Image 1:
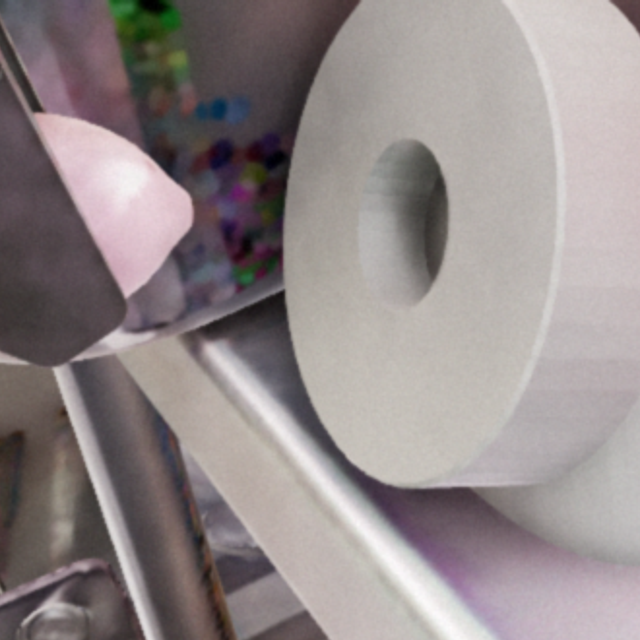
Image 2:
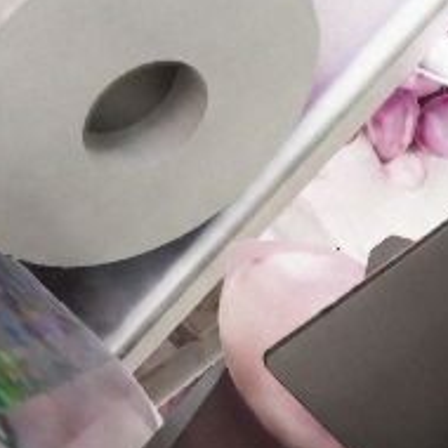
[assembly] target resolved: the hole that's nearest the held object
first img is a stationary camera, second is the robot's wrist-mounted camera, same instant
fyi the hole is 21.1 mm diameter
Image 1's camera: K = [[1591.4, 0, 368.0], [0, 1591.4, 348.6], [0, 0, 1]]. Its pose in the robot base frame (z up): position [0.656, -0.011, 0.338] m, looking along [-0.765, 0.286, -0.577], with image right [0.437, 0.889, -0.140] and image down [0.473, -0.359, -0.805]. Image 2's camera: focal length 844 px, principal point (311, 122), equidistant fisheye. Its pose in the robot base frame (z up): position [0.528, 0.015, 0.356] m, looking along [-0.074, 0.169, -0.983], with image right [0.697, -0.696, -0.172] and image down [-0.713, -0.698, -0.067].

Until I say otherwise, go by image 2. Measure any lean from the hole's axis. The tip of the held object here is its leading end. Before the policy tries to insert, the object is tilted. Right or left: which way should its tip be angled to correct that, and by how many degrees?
Right, 2 degrees
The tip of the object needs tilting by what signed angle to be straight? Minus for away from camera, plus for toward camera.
-8°
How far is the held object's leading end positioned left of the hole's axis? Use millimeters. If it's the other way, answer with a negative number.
0.3
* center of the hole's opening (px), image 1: (401, 225)
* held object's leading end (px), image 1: (190, 210)
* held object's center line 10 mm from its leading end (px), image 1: (105, 215)
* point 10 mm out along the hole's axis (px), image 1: (329, 220)
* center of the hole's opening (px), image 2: (146, 118)
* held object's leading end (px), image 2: (238, 247)
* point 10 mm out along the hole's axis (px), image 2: (176, 160)
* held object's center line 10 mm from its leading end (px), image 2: (284, 302)
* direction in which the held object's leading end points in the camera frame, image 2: [-0.61, -0.64, 0.46]
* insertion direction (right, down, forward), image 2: [-0.55, -0.60, 0.58]
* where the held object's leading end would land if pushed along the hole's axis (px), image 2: (146, 120)
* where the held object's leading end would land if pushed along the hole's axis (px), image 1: (399, 225)
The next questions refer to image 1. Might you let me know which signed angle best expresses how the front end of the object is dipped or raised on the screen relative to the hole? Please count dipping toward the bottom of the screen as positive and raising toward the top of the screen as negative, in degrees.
-7°
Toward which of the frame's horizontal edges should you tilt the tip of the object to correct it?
Toward the bottom edge
